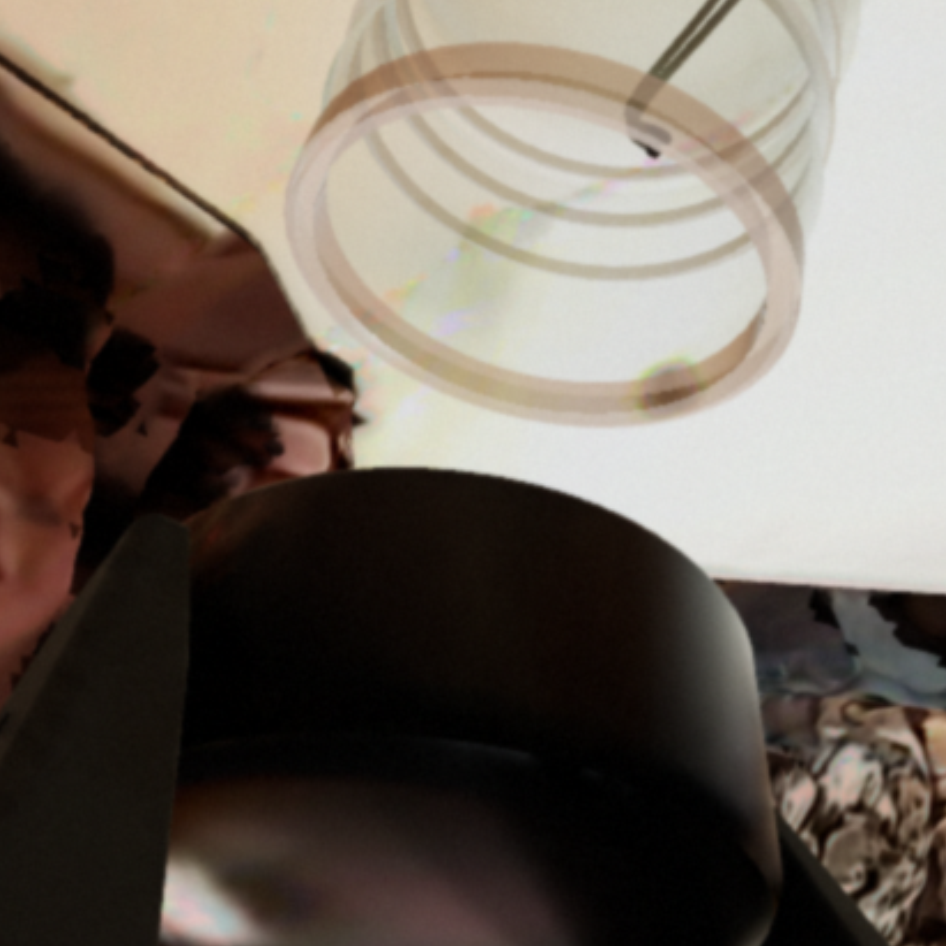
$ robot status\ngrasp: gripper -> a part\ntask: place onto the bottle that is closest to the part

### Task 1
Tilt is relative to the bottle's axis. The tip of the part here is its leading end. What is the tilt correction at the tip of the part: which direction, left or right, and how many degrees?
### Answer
Right, 8°

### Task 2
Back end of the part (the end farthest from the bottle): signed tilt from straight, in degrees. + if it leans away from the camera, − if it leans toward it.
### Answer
-14°

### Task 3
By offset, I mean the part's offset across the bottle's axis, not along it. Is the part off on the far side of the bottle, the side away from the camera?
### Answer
Yes

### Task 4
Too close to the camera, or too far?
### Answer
Too far.
